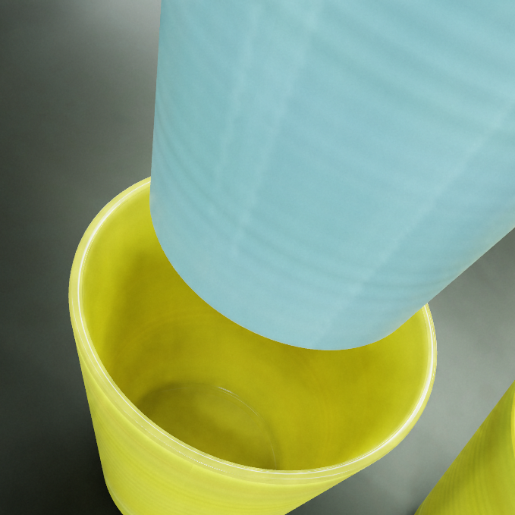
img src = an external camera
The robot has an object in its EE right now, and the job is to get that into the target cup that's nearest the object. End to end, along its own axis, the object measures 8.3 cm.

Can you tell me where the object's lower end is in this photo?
(291,236)
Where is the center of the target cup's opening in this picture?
(269,305)
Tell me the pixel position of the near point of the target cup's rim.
(203,452)
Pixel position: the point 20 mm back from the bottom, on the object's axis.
(331,157)
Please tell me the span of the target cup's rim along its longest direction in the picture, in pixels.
360
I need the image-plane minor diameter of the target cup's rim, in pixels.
280
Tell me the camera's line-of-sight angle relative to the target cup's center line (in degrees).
39
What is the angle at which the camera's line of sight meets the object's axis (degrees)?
49
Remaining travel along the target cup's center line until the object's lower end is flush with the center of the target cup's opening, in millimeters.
15.1 mm
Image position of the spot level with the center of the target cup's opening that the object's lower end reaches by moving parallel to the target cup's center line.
(270,283)
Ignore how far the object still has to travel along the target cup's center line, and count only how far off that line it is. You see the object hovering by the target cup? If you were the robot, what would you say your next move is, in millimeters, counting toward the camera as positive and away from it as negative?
+5.5 mm
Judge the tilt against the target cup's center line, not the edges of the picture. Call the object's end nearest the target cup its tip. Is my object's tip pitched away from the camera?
No.
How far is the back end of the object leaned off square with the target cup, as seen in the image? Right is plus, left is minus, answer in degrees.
2°
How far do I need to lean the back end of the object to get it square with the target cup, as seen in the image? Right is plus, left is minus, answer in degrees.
-2°
